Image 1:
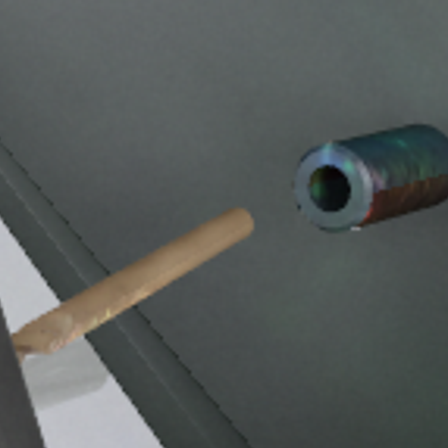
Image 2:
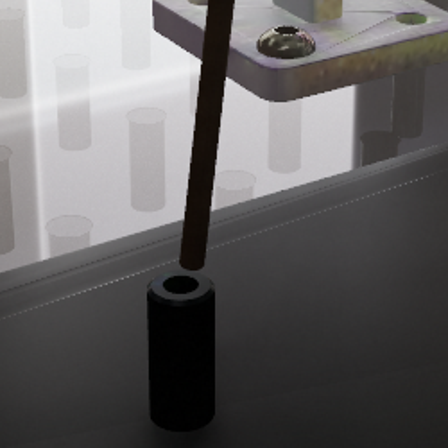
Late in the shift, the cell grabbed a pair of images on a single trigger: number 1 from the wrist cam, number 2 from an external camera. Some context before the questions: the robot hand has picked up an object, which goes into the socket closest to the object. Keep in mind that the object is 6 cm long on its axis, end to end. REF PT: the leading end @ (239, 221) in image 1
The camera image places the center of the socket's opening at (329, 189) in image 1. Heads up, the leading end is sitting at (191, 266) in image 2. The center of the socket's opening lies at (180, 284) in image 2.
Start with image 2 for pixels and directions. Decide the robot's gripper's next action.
Tilt the object's tail end 6° left and 7° toward the camera, pivoting on its leading end. Move the object 1 mm left and 5 mm away from the camera. Then guide it straight in.
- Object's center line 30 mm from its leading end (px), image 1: (45, 335)
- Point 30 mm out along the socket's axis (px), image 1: (93, 249)
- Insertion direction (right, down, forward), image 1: [0.59, -0.01, 0.81]
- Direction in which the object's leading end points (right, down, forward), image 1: [0.47, -0.09, 0.88]
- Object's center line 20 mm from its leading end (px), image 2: (215, 54)
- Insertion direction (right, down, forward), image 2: [-0.02, 0.92, 0.40]
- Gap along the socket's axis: 5 mm
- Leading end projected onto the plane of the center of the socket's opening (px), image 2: (191, 312)
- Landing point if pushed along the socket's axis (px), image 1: (274, 212)
